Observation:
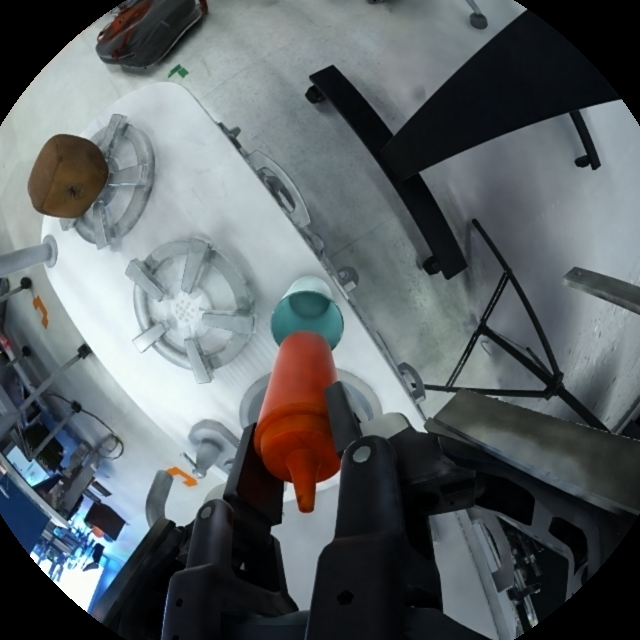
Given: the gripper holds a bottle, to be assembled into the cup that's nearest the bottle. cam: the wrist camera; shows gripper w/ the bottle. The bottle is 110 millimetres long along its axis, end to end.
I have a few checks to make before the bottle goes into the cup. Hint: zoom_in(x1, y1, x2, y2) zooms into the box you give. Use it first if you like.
zoom_in(150, 230, 450, 530)
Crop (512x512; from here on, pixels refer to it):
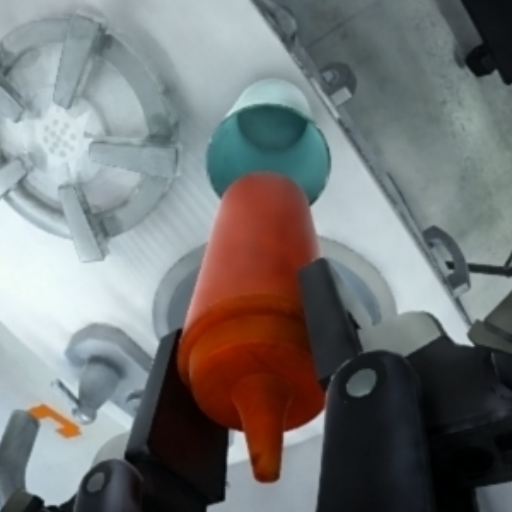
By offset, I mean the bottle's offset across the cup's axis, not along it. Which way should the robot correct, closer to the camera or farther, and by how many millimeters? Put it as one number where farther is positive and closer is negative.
-17.0 mm
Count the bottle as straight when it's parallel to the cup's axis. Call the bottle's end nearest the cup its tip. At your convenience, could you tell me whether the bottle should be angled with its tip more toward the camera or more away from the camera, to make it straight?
Toward
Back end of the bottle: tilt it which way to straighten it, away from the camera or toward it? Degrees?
Away from the camera, 6°
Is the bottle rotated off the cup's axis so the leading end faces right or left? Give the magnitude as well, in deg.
Left, 1 degree
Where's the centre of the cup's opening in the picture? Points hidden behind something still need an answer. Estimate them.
x=267, y=165
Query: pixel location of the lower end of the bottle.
x=264, y=214
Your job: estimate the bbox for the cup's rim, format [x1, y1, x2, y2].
[208, 107, 328, 218]
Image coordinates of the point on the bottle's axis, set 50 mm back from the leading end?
x=263, y=284
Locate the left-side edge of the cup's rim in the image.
x=207, y=159
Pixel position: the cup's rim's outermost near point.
x=273, y=106
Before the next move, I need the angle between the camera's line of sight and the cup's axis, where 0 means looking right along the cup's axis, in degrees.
22 degrees
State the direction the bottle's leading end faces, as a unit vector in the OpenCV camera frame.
[-0.05, -0.25, 0.97]
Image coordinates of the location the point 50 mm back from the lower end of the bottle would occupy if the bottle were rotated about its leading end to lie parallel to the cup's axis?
x=257, y=299
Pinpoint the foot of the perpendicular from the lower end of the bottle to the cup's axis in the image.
x=267, y=172
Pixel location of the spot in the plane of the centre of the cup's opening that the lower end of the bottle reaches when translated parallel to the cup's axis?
x=265, y=206
